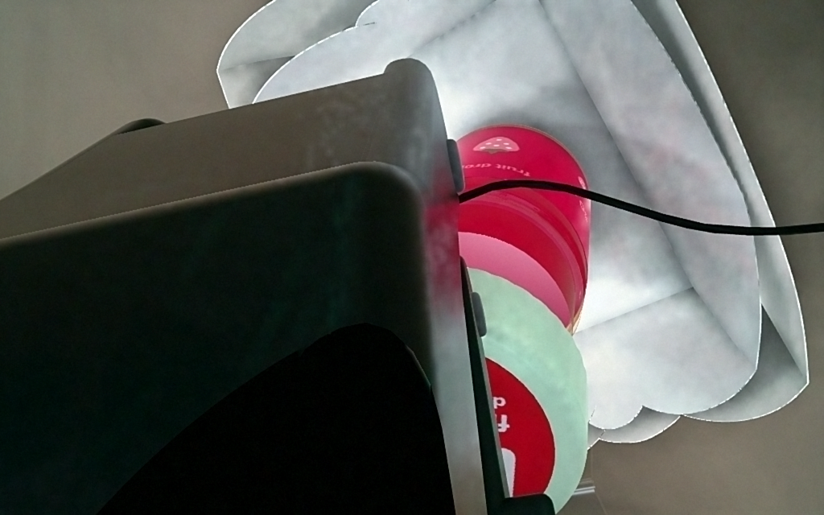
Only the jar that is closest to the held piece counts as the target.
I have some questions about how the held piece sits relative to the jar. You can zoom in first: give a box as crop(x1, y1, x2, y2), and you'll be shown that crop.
crop(320, 95, 740, 515)
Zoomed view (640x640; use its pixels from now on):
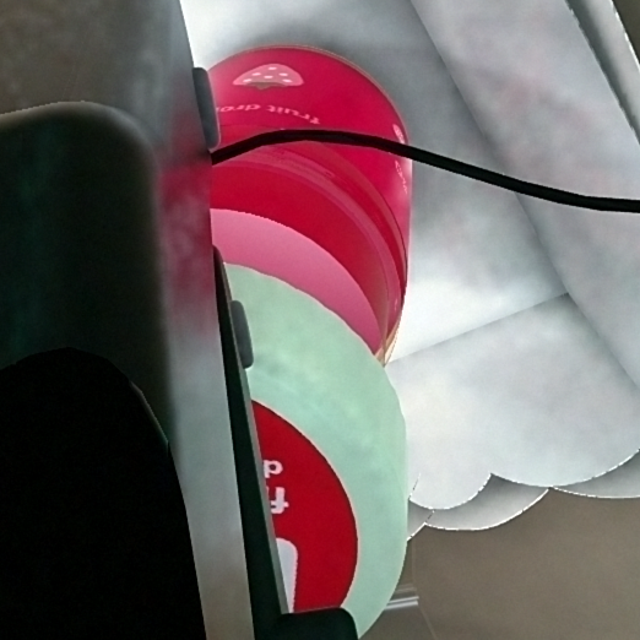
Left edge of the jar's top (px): (67, 302)
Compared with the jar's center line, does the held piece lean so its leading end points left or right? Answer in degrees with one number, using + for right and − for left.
-2
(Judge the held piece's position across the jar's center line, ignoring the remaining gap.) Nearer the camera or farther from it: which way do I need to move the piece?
Nearer the camera.
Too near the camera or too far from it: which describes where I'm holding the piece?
Too far from it.
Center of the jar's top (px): (219, 356)
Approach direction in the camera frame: [0.25, -0.42, 0.87]
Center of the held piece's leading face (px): (194, 440)
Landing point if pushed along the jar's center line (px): (218, 372)
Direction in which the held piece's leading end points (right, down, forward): [0.22, -0.43, 0.87]
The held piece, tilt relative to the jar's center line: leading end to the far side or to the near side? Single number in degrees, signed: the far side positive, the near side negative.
0
